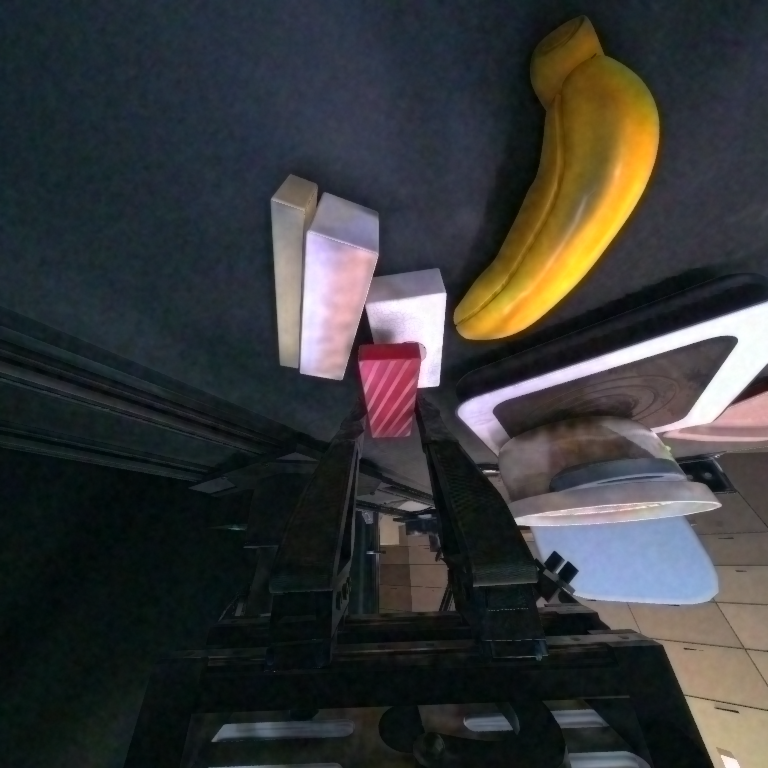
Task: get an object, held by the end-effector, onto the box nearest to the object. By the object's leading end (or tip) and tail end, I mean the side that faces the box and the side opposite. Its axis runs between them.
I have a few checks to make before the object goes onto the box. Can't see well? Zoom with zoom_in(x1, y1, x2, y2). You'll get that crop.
zoom_in(350, 330, 500, 480)
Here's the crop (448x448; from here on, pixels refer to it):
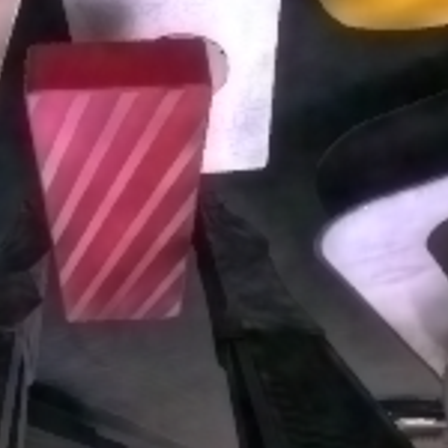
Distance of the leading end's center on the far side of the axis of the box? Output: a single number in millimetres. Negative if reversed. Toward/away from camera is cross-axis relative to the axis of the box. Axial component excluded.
9.9
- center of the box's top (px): (176, 74)
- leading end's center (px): (119, 189)
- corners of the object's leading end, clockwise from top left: (25, 42), (207, 34), (176, 279), (65, 283)
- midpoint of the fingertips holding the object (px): (119, 203)
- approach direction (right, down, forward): [-0.02, -0.81, 0.59]
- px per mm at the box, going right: 5.5
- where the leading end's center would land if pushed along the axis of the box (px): (116, 114)
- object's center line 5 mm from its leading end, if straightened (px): (120, 212)
